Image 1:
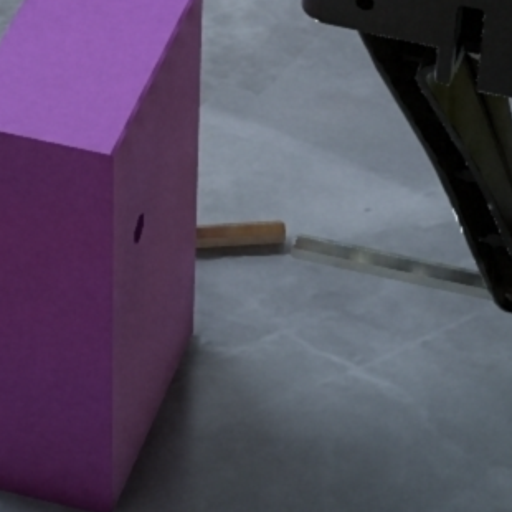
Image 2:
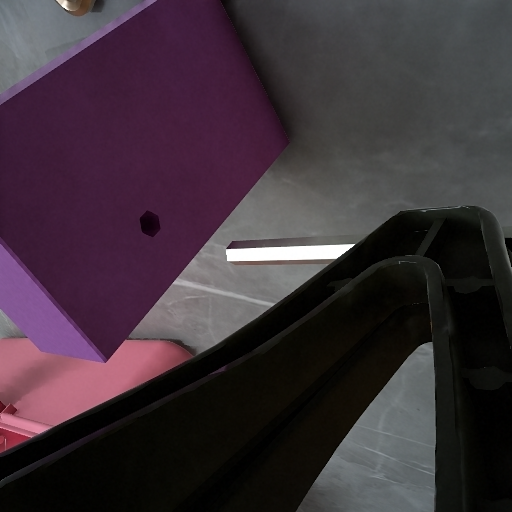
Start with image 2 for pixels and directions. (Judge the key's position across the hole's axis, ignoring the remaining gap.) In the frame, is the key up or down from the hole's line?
It's down from the line in the frame.
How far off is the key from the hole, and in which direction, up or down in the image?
7 mm down
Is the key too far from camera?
No
